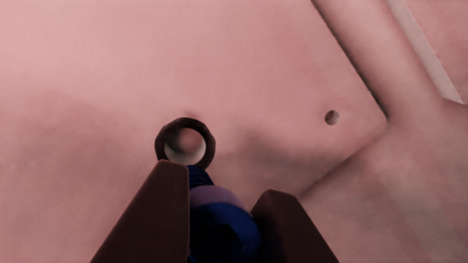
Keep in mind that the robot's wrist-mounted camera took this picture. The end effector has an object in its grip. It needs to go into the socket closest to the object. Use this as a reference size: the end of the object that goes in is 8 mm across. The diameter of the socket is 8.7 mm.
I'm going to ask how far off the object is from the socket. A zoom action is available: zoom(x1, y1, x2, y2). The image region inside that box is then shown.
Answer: zoom(90, 53, 300, 263)
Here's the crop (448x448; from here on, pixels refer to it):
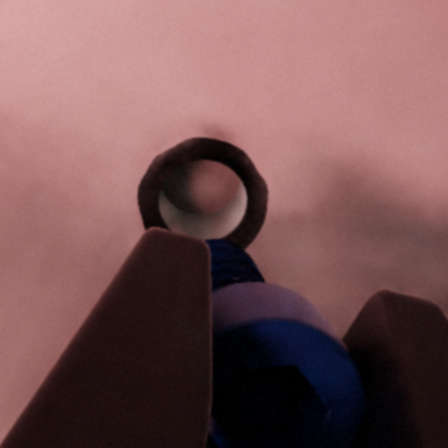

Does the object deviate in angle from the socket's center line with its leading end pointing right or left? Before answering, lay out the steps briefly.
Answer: Leading end at x=211, y=281
20 mm back along its center line: x=247, y=369
If it were straight, that would be at x=223, y=389
The difference has a component of 26.2 px right
At about 14.95 px/mm, that's 26.2 / 14.95 = 1.8 mm
Its rear end leans asin(1.8 / 20) = 5° that way, so its leading end points left
Answer: left

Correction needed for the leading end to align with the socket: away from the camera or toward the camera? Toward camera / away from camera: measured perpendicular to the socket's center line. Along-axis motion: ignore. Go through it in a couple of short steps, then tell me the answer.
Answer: Leading end at x=211, y=281, socket at x=203, y=202
Gap along the axis ≈ 15.5 mm
Pushed straight in, it lands at x=204, y=226
Its miss has a component of 23.9 px away from the camera
Scale that way ≈ 9.5 px/mm
Offset = 23.9 / 9.5 = 2.5 mm
Answer: toward

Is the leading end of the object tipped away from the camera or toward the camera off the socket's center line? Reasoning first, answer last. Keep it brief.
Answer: Leading end at x=211, y=281
20 mm back along its center line: x=247, y=369
If it were straight, that would be at x=223, y=389
The difference has a component of 15.1 px toward the camera
At about 13.52 px/mm, that's 15.1 / 13.52 = 1.1 mm
Its rear end leans asin(1.1 / 20) = 3° that way, so its leading end points away from the camera
Answer: away

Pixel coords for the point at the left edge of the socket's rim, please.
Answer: x=158, y=207

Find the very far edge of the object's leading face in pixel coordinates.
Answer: x=216, y=326

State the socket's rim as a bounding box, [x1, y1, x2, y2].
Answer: [158, 160, 247, 244]

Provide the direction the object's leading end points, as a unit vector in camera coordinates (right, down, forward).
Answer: [-0.21, -0.19, 0.96]

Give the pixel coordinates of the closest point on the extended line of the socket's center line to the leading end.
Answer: x=209, y=254

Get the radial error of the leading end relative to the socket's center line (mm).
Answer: 2.5
